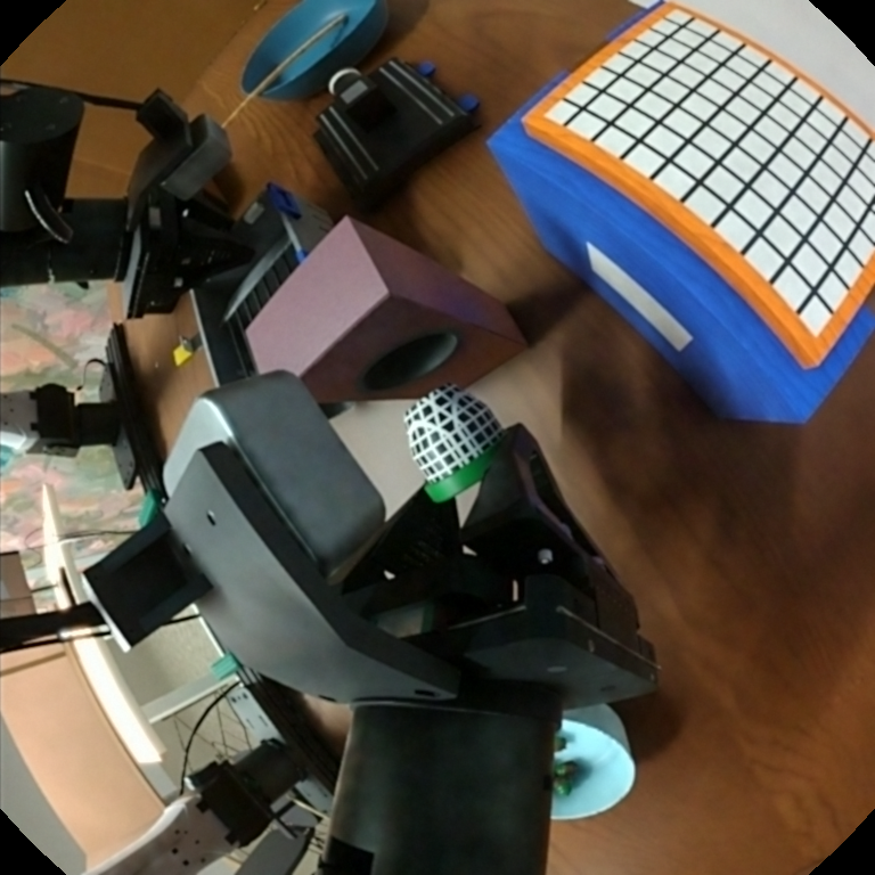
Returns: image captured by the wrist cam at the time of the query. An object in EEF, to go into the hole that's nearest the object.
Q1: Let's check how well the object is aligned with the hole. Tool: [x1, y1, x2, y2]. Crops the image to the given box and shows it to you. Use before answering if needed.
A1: [300, 280, 540, 520]
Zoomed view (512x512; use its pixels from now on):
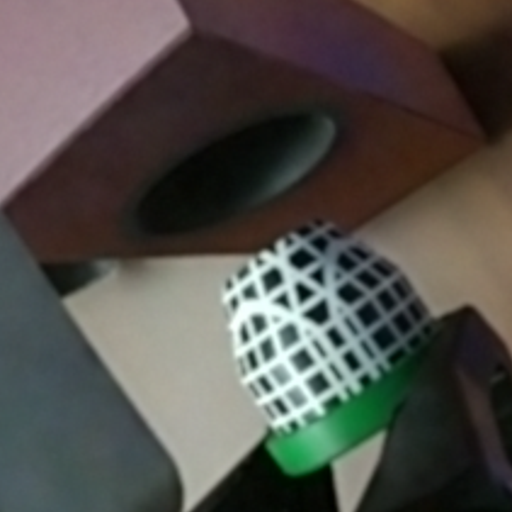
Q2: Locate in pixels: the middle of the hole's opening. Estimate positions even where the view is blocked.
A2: (235, 178)
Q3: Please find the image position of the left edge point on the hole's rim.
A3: (138, 229)
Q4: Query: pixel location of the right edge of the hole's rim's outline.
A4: (334, 128)
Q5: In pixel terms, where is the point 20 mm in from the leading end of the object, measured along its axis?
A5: (329, 336)
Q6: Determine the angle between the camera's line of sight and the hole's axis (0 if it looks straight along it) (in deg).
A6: 70
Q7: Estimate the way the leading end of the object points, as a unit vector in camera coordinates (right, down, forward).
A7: [-0.57, -0.82, -0.02]
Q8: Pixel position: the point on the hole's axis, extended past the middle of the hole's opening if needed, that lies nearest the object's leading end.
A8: (272, 249)
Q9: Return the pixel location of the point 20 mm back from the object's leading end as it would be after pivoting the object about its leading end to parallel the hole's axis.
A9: (317, 342)
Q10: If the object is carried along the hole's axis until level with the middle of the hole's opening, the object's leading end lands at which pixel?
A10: (235, 182)
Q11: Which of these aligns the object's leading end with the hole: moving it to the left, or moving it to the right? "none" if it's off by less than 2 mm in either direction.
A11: none
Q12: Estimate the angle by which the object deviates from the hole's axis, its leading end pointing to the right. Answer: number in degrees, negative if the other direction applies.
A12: -8
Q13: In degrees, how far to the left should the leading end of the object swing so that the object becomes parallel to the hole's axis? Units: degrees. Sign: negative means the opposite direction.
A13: -8
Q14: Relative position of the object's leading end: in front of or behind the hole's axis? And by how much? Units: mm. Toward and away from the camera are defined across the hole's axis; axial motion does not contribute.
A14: 2.4 mm behind
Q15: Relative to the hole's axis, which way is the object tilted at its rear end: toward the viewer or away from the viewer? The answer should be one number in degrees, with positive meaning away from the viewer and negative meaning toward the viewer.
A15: 10
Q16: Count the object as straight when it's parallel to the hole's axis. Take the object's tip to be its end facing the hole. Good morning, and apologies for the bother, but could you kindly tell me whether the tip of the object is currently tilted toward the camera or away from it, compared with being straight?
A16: Toward
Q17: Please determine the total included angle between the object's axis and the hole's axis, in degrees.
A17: 13
